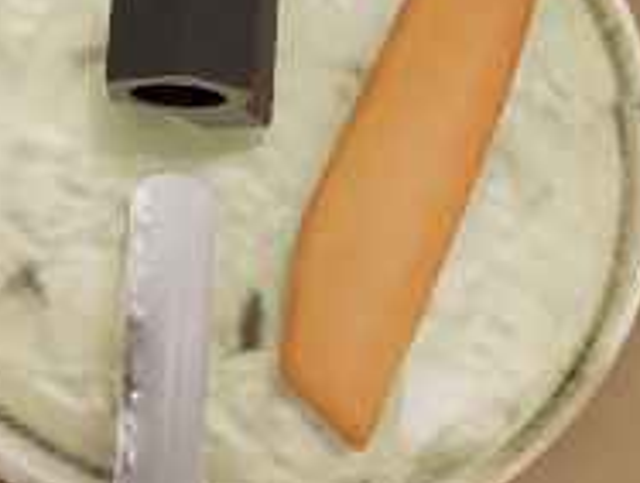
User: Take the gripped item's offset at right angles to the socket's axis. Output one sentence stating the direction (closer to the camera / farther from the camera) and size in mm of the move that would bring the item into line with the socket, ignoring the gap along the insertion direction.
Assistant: Move it 6 mm closer to the camera.
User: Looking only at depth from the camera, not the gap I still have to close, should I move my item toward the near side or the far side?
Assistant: Toward the near side.
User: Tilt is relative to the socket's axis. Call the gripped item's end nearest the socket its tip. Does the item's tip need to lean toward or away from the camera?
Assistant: It needs to lean toward the camera.
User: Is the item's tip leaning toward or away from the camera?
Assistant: It's leaning away from the camera.
